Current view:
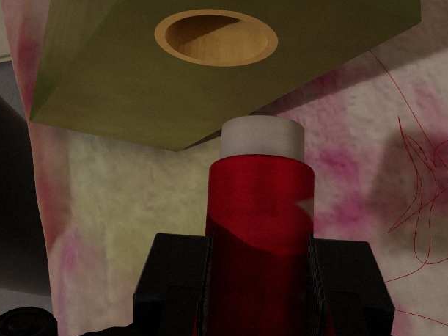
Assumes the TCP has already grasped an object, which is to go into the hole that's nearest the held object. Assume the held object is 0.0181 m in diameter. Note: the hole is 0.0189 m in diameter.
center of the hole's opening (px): [216, 40]
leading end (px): [263, 128]
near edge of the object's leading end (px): [265, 114]
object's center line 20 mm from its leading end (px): [258, 242]
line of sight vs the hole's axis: 63°
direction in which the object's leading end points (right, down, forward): [0.06, -0.94, 0.32]
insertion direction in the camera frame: [0.07, -0.95, 0.32]
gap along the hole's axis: 16.2 mm
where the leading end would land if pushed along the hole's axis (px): [266, 46]
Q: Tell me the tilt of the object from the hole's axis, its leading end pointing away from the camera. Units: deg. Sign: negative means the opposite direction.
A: 0
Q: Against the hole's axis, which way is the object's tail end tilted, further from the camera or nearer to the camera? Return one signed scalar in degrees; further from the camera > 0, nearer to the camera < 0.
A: 0
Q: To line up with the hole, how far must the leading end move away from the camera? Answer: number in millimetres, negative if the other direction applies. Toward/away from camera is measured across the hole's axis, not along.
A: -1.2
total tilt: 1°
